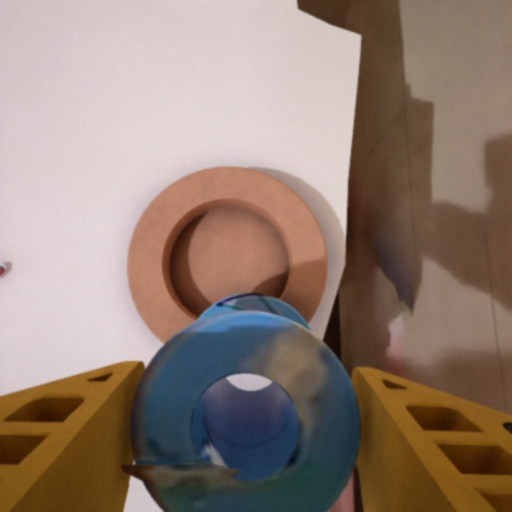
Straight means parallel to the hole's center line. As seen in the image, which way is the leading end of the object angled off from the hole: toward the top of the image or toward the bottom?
top

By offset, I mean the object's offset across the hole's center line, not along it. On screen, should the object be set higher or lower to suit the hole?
higher

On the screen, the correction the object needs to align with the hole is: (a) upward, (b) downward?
(a) upward

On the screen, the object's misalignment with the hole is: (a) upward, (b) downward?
(b) downward

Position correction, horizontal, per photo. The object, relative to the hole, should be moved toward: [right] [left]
Left

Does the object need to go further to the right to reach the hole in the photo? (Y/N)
N

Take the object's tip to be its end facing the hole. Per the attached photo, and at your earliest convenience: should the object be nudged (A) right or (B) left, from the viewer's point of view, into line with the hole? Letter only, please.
B
